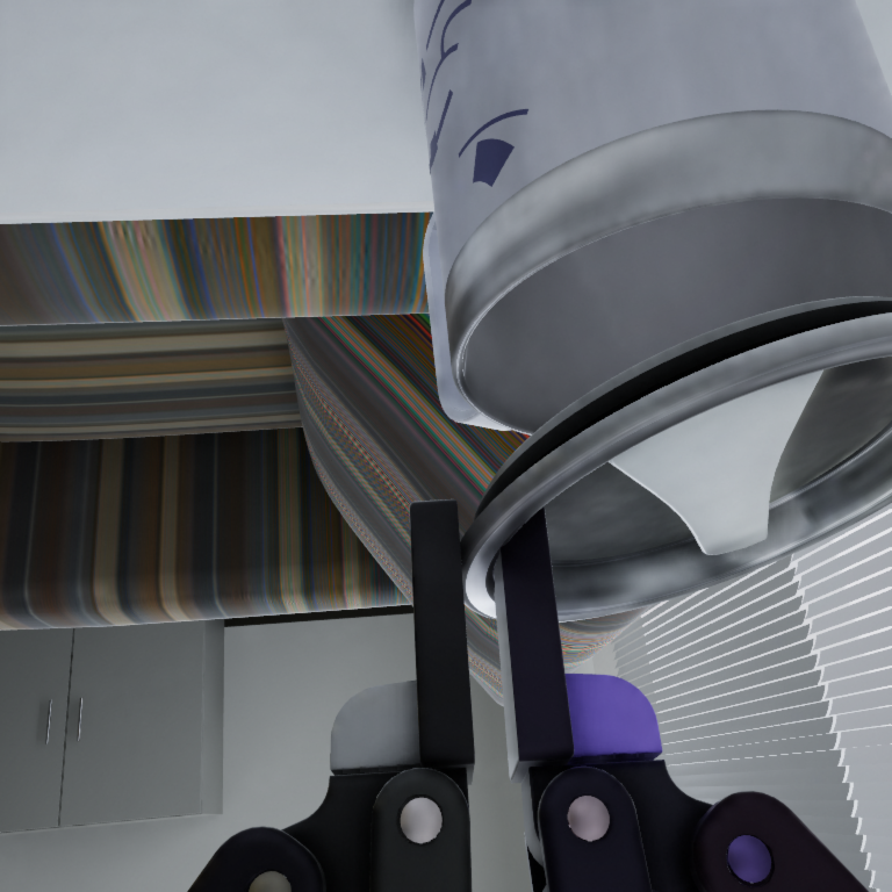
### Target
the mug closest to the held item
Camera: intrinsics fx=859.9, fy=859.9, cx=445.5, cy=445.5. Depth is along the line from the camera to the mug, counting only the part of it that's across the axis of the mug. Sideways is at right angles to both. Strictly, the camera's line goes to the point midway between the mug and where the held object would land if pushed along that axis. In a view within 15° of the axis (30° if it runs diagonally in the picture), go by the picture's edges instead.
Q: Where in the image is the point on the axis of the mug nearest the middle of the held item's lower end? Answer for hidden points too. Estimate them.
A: [715, 470]
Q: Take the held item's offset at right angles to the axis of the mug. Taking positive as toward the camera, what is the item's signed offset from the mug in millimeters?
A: +10.2 mm
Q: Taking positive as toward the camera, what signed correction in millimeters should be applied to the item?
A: -10.2 mm
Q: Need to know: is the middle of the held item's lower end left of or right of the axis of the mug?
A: Left
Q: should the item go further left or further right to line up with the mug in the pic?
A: further right
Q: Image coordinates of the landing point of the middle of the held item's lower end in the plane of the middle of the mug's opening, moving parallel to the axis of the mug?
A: [674, 325]
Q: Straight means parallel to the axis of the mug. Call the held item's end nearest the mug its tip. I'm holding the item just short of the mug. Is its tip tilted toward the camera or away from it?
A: Away from the camera.
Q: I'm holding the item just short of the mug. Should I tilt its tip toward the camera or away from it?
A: Toward the camera.
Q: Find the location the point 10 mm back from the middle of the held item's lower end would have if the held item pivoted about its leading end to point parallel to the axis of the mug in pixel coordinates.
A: [715, 510]
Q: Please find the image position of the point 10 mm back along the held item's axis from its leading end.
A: [728, 505]
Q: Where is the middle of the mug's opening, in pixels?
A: [687, 348]
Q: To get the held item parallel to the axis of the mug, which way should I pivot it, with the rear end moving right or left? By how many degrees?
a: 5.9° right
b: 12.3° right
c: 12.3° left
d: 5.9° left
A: c
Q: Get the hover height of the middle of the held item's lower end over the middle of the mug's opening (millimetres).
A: 24.7
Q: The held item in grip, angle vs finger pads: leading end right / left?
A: Left
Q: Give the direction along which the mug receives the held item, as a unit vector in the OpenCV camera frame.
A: [-0.09, -0.92, 0.39]
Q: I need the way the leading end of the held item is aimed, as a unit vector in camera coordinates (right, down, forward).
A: [-0.28, -0.84, 0.46]
